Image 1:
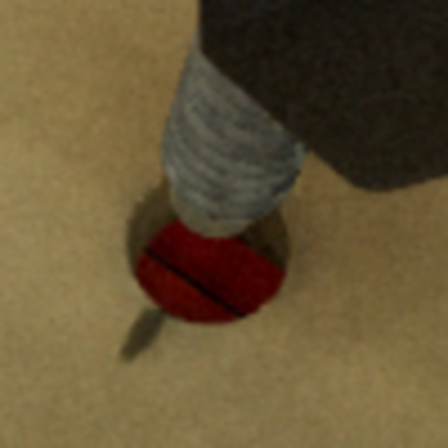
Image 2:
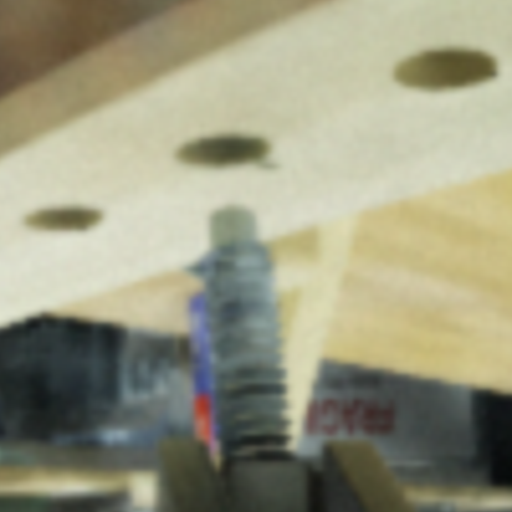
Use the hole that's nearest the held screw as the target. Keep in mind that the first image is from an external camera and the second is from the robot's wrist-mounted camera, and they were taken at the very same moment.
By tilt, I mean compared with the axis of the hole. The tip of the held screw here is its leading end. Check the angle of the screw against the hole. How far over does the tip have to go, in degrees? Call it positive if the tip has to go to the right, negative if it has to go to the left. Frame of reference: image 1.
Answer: +10°
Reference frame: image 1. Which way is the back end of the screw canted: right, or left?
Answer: It's canted right.
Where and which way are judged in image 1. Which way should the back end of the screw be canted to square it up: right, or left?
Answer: It should be canted left.
